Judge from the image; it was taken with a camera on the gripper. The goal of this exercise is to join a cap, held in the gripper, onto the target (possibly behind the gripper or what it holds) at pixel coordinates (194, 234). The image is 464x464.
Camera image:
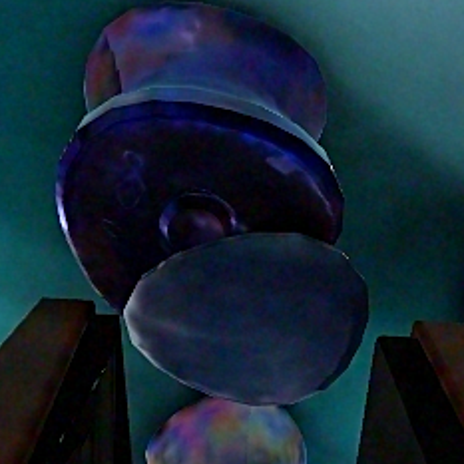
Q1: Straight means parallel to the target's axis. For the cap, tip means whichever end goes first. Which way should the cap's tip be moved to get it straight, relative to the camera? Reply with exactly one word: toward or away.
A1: away
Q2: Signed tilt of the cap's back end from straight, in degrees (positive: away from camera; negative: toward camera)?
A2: +4°
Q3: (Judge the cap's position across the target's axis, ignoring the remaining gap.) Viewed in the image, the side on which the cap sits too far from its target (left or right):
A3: Right
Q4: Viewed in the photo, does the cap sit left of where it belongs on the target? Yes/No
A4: No
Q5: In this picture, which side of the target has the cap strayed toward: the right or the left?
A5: It has strayed toward the right.
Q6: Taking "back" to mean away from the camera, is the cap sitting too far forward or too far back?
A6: too far back
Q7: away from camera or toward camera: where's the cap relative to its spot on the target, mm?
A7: away from camera, 6.2 mm
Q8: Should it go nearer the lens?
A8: Yes
